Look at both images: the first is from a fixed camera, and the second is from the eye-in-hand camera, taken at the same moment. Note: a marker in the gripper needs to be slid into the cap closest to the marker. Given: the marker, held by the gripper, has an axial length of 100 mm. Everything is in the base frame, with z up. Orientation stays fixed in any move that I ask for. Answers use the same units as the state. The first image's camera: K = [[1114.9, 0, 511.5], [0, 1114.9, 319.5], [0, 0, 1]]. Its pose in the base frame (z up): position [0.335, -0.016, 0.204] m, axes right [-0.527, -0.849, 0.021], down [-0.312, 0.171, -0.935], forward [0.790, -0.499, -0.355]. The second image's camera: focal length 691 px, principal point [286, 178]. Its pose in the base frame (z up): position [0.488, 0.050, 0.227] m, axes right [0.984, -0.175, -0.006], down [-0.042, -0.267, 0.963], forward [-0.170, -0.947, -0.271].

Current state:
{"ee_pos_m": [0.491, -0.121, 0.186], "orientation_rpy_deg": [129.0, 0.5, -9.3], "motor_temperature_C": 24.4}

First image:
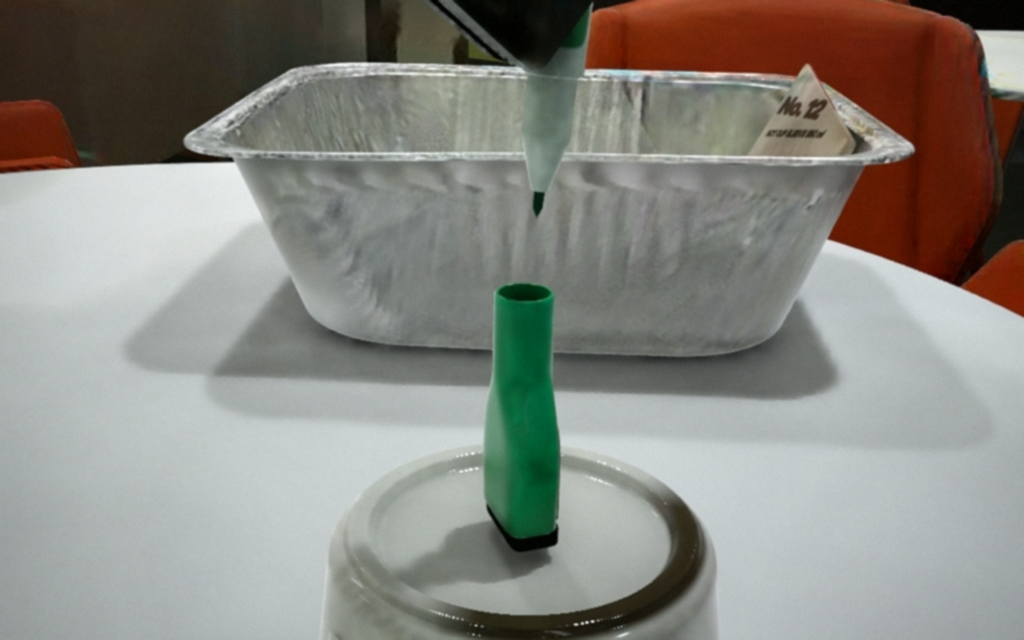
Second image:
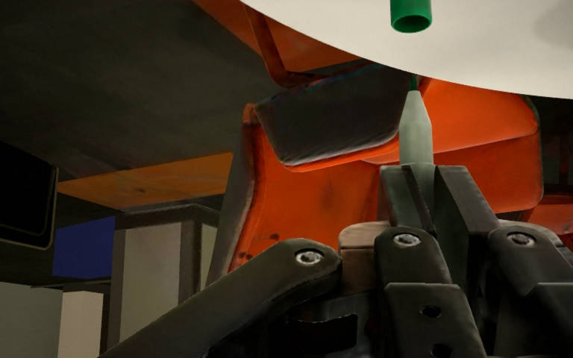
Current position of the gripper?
[0.491, -0.121, 0.186]
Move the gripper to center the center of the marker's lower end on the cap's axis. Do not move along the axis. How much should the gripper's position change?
[0.000, 0.002, 0.000]
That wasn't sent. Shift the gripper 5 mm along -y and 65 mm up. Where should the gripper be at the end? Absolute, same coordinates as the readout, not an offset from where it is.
[0.491, -0.126, 0.251]
